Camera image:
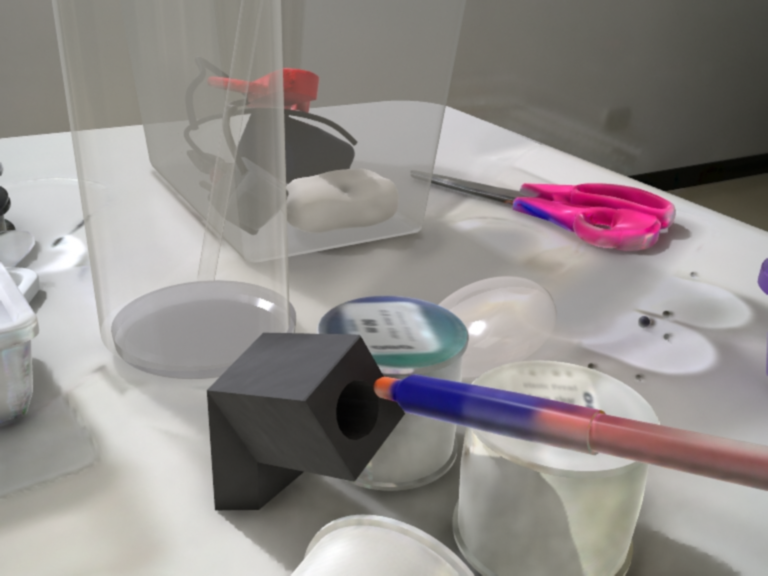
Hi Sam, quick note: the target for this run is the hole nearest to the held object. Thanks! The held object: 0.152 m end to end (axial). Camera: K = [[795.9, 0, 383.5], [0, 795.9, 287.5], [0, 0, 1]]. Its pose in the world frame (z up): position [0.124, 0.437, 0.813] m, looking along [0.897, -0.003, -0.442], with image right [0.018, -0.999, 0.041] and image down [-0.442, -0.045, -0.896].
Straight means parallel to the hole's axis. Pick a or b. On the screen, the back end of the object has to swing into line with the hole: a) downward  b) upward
b
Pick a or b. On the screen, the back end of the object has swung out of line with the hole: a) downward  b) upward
a
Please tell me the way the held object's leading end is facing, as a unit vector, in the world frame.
[0.63, 0.73, -0.27]
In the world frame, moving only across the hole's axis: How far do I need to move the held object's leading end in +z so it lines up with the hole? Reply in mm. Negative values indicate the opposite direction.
-3.8
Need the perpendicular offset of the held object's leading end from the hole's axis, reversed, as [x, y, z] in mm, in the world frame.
[-6.0, 3.0, -3.8]
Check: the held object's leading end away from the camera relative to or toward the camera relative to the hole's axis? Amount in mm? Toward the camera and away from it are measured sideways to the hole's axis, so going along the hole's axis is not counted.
Away, 3.8 mm
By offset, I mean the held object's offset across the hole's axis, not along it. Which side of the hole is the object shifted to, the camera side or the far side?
The far side, 3.8 mm.
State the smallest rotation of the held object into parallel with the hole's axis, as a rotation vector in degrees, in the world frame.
[-4, 4, 1]
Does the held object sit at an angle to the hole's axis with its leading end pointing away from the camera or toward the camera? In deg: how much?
Toward, 1°
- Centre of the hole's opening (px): (358, 409)
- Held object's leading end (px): (378, 386)
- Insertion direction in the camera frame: [-0.73, 0.02, 0.68]
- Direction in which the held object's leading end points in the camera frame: [-0.73, -0.07, 0.68]
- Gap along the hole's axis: 3.0 mm
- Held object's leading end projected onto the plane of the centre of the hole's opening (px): (370, 385)
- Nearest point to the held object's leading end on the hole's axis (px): (366, 410)
